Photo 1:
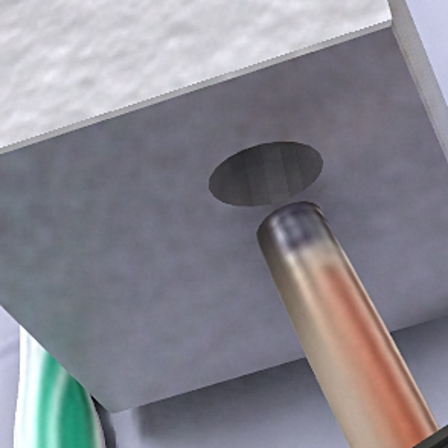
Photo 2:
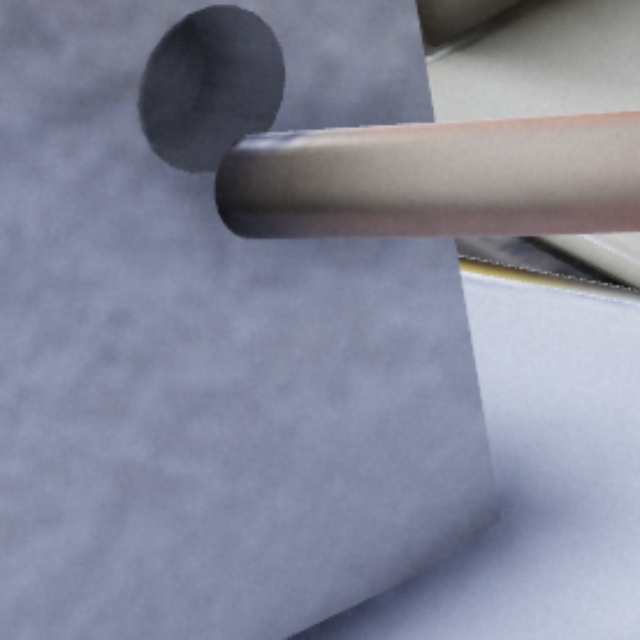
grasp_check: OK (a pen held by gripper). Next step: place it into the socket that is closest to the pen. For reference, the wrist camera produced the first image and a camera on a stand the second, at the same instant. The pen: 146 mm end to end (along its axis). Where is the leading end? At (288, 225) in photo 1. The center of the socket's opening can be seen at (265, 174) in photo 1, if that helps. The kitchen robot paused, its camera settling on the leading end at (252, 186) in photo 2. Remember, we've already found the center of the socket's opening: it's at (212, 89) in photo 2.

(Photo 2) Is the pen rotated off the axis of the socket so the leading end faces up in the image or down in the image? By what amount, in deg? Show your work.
Leading end at (252, 186)
30 mm back along its center line: (536, 174)
If it were straight, that would be at (477, 237)
The difference has a component of 73.1 px up in the image
At about 13.43 px/mm, that's 73.1 / 13.43 = 5.4 mm
Its rear end leans asin(5.4 / 30) = 10° that way, so its leading end points down in the image
Answer: Down, 10°
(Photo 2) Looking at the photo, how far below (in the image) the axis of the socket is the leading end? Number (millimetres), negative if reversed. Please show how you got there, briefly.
Leading end at (252, 186), socket at (212, 89)
Gap along the axis ≈ 3.1 mm
Pushed straight in, it lands at (231, 182)
Its miss has a component of 86.9 px down in the image
Scale that way ≈ 12.09 px/mm
Offset = 86.9 / 12.09 = 7.2 mm
Answer: 7.2
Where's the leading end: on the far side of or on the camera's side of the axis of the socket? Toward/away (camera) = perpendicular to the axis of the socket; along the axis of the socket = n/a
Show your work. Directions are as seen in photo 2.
Photo 2: leading end at (252, 186), socket at (212, 89)
Photo 1: leading end at (288, 225), socket at (265, 174)
Let g be the gap along the axis, d the offset away from photo 2's camera, and s the offset downward in photo 2
s ≈ 7.2 mm
In photo 2 it looks 4.7 mm out along the axis: 0.56 g + 0.83 d - 0.02 s = 4.7
In photo 1 it looks 7.0 mm out along the axis: 0.83 g + 0.15 d + 0.53 s = 7.0
Solving: g = 3.2 mm, d = 3.7 mm
Answer: Far side
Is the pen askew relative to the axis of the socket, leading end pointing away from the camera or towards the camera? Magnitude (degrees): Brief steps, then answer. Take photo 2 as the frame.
If it were straight, the pen would be seen about 35° from end-on
It's seen about 46° from end-on
Its rear end leans 46 - 35 = 11° away from the camera, so its leading end points towards the camera
Answer: Towards, 11°
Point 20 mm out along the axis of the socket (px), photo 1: (292, 312)
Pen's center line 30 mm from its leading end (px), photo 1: (381, 408)
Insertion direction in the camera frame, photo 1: [-0.15, -0.78, 0.60]
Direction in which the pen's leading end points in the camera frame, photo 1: [-0.34, -0.64, 0.69]
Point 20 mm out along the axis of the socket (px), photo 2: (355, 115)
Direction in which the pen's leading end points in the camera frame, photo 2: [-0.67, -0.09, 0.74]
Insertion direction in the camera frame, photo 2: [-0.50, -0.26, 0.82]
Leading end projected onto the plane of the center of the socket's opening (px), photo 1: (284, 205)
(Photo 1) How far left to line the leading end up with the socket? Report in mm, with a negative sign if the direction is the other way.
1.6
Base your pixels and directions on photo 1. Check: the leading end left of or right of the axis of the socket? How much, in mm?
Right, 1.6 mm
